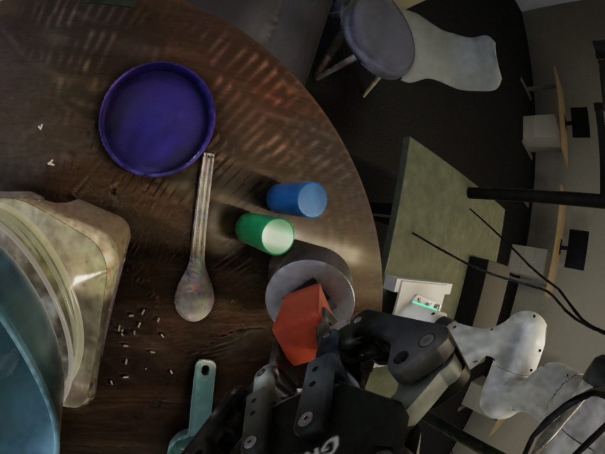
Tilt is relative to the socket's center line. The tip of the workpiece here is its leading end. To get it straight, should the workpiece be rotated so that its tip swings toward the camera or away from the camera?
Toward the camera

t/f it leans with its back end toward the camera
true

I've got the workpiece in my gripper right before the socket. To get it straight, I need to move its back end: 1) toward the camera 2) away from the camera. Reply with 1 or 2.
2

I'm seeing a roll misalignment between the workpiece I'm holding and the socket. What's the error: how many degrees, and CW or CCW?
15° CW

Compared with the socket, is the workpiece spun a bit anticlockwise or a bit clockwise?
clockwise

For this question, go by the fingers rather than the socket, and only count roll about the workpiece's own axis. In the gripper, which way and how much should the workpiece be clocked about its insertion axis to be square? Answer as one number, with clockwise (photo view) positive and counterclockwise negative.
-14°

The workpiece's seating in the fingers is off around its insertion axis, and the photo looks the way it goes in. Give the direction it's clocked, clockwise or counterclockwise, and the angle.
clockwise, 14°

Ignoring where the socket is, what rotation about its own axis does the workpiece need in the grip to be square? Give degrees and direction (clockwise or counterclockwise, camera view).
14° counterclockwise
